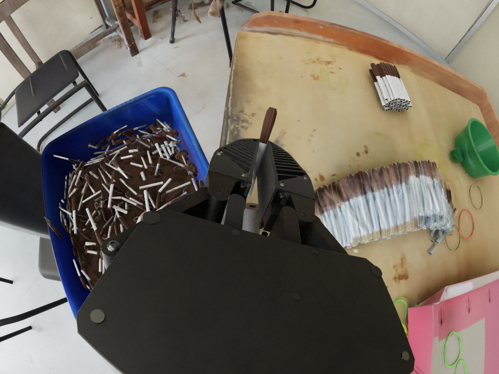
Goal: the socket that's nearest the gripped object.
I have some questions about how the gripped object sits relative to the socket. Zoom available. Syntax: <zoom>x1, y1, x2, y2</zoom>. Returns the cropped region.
<zoom>200, 140, 300, 240</zoom>
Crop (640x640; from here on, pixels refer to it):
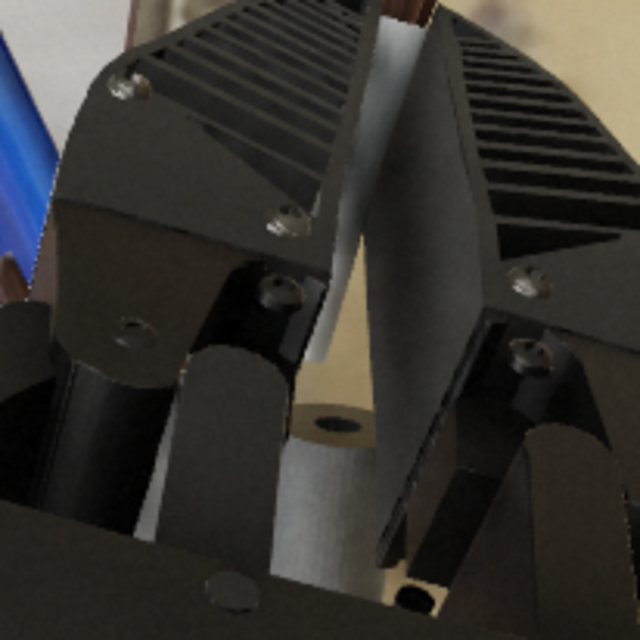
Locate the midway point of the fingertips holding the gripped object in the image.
(373, 107)
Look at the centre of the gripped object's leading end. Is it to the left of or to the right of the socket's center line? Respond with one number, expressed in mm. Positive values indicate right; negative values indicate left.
-4.7
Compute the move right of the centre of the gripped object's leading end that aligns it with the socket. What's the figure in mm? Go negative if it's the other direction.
+4.7
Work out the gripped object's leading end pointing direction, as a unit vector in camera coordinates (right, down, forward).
[-0.26, 0.93, 0.24]
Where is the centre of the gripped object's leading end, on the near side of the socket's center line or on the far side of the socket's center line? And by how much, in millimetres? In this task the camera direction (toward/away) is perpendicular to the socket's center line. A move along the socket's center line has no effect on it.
near side, 3.5 mm
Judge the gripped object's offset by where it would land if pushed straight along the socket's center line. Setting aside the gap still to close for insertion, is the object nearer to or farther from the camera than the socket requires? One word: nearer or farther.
nearer
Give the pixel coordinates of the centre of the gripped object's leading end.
(306, 355)
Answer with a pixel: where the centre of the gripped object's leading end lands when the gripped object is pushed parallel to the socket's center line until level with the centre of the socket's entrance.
(297, 429)
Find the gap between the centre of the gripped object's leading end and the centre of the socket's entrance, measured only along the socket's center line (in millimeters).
9.1 mm
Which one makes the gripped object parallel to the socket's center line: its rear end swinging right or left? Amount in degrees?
left, 9°
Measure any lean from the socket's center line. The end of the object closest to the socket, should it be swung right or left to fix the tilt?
It should be swung right.
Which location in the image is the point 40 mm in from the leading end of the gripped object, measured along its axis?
(401, 20)
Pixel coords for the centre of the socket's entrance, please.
(338, 424)
